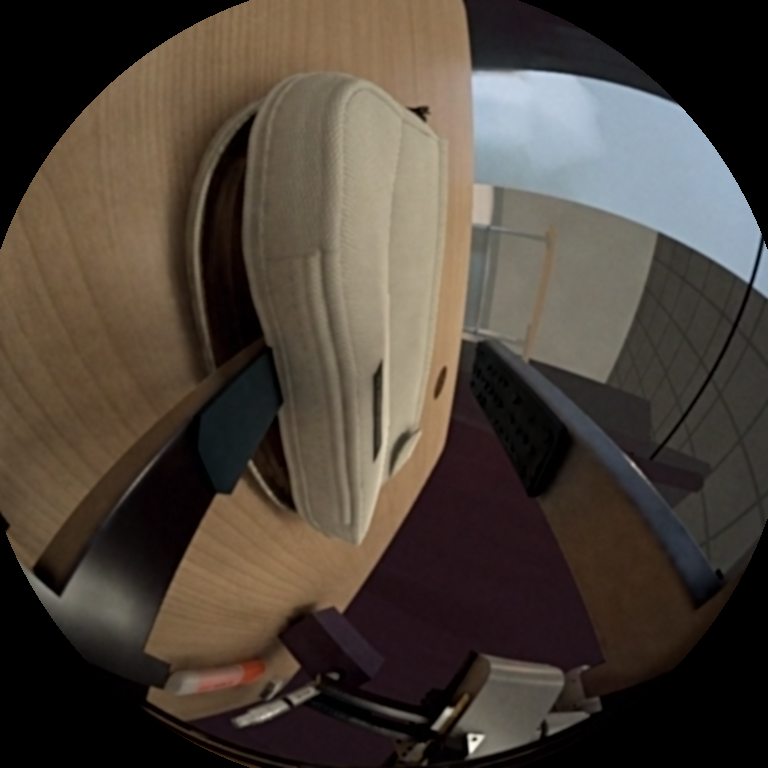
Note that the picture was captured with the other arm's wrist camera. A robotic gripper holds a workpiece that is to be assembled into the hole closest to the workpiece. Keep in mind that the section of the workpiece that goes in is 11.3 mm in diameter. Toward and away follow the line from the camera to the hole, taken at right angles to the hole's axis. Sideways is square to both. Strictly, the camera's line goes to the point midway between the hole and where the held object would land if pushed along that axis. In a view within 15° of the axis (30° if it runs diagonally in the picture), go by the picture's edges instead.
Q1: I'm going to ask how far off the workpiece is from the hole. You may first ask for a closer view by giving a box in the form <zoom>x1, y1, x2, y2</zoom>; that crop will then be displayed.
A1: <zoom>300, 620, 400, 720</zoom>
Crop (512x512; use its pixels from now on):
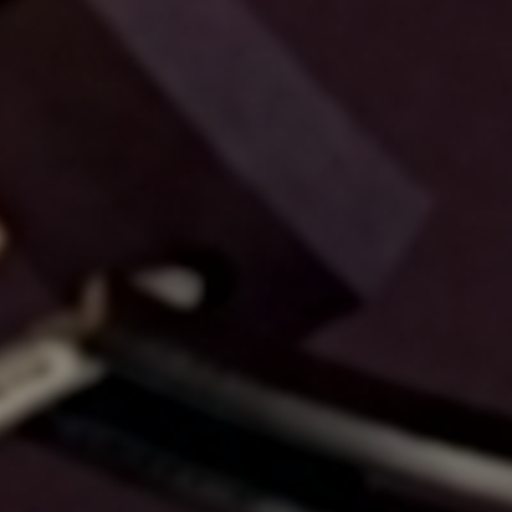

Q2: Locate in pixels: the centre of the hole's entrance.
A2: [198, 277]

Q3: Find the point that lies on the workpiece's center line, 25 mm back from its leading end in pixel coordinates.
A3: [140, 311]

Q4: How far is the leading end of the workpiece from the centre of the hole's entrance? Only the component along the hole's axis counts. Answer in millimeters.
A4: 1.9 mm

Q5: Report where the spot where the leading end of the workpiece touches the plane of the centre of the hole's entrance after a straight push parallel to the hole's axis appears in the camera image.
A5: [196, 276]

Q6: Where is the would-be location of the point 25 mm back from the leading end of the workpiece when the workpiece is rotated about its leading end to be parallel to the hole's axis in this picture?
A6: [143, 324]

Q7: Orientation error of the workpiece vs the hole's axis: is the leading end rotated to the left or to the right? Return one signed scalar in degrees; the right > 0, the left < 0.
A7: 5

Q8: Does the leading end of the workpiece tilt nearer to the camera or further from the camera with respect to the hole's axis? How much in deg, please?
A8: 4° further

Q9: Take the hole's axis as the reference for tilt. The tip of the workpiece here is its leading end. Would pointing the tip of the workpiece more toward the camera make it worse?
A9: No

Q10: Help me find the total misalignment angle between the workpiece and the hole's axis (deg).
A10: 6
